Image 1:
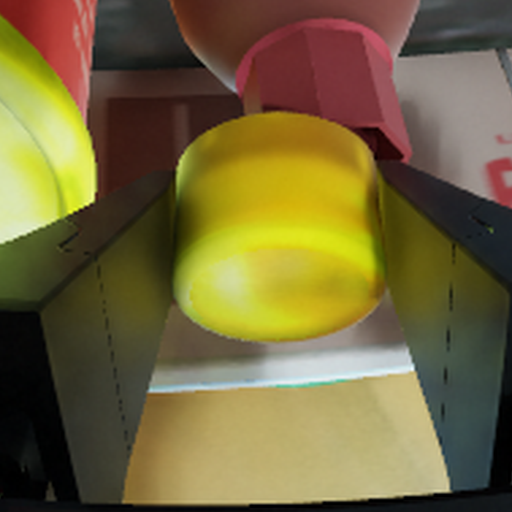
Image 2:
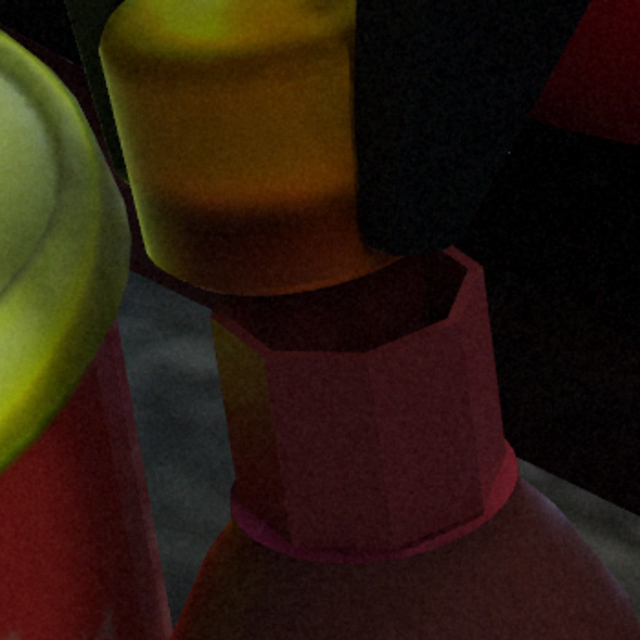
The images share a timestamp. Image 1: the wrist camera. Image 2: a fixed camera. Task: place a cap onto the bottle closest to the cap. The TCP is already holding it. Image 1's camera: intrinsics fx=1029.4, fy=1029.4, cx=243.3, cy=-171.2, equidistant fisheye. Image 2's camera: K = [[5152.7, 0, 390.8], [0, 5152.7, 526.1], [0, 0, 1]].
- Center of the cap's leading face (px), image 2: (306, 227)
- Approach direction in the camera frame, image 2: [0.12, 0.83, 0.54]
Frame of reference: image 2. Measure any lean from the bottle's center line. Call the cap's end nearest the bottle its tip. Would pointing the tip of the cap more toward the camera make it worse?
Yes
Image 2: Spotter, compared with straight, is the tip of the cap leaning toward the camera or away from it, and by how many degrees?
Toward the camera, 3.7°
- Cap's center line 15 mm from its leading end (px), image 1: (278, 239)
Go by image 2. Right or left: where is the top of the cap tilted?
left
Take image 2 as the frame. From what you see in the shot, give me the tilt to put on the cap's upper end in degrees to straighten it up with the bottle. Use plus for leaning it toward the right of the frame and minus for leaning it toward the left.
3.6°
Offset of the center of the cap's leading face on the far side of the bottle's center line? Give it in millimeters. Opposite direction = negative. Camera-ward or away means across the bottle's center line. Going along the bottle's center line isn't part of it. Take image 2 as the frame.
10.8
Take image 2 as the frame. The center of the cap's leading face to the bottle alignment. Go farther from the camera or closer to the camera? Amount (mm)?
10.8 mm closer
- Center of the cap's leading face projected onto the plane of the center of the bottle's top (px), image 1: (275, 159)
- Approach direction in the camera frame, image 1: [-0.09, -0.53, 0.85]
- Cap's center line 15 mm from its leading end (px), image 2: (278, 100)
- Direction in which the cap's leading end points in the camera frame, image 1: [0.00, -0.54, 0.84]
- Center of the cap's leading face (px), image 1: (276, 169)
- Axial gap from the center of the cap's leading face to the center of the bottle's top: 2.2 mm
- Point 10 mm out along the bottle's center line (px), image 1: (341, 214)
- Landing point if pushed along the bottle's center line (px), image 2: (309, 245)
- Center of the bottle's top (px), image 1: (332, 170)
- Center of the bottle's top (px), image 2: (346, 291)
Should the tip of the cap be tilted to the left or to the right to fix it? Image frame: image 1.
The tip should be tilted to the left.
